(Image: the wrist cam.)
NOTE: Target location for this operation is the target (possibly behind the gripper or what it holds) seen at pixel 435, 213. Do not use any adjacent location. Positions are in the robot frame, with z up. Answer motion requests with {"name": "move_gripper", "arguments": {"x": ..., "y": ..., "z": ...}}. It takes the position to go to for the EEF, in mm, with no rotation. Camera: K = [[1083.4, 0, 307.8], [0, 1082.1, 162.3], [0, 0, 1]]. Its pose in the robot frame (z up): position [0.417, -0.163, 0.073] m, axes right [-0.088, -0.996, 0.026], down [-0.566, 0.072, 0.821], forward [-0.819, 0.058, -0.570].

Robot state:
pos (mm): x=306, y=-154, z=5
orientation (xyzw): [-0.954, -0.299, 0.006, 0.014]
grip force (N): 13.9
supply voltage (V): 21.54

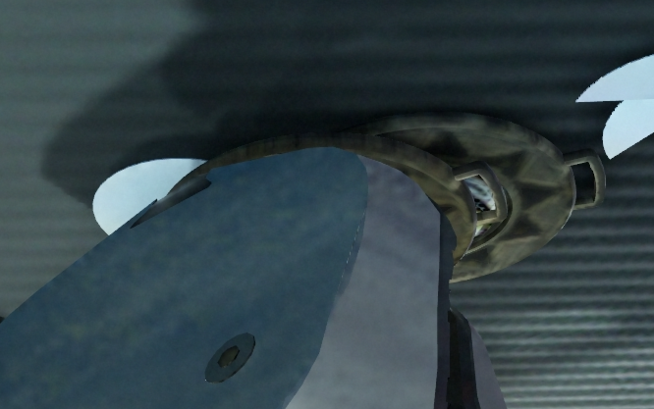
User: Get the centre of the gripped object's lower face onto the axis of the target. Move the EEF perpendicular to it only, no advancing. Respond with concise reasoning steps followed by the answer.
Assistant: Now at x=306, y=-154, z=5
Move by x=-4, y=-13, z=0
x: 306 - 4 = 302
y: -154 - 13 = -167
z: 5 + 0 = 5
=> {"name": "move_gripper", "arguments": {"x": 302, "y": -167, "z": 5}}
